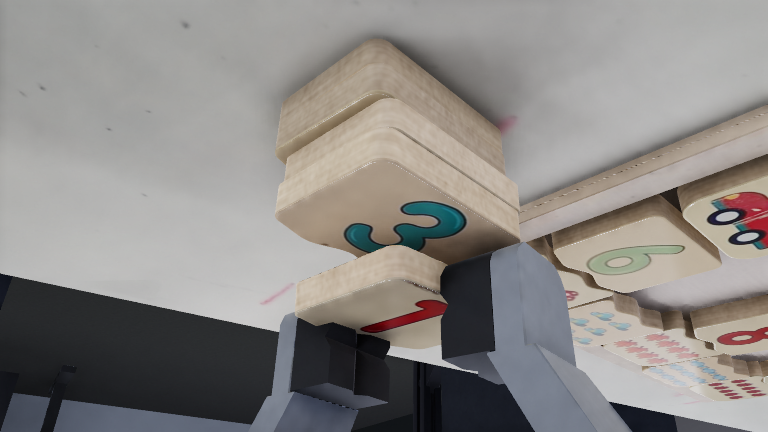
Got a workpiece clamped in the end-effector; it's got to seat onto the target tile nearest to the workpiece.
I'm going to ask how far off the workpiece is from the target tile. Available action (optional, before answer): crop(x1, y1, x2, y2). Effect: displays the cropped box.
crop(210, 0, 590, 380)
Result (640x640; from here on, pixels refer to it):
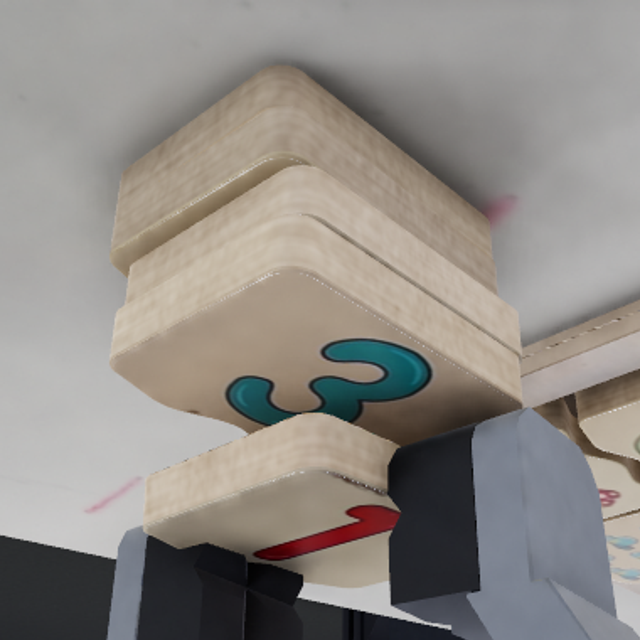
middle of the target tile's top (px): [315, 392]
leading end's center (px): [328, 490]
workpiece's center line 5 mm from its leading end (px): [329, 533]
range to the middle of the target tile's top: 10.1 cm
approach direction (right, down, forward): [0.03, -0.87, 0.49]
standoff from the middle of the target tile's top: 3.6 mm
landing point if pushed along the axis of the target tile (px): [328, 462]
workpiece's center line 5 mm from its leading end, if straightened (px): [327, 532]

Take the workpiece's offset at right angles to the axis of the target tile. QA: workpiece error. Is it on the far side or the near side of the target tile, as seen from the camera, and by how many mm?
Far side, 16.9 mm

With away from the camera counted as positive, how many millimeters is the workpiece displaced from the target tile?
16.9 mm

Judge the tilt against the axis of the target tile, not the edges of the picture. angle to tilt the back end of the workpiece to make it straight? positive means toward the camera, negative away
+2°

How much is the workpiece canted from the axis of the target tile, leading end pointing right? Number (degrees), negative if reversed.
-3

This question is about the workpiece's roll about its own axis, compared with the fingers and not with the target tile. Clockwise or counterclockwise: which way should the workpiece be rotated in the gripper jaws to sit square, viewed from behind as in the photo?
Clockwise

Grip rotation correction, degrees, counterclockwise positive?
-5°
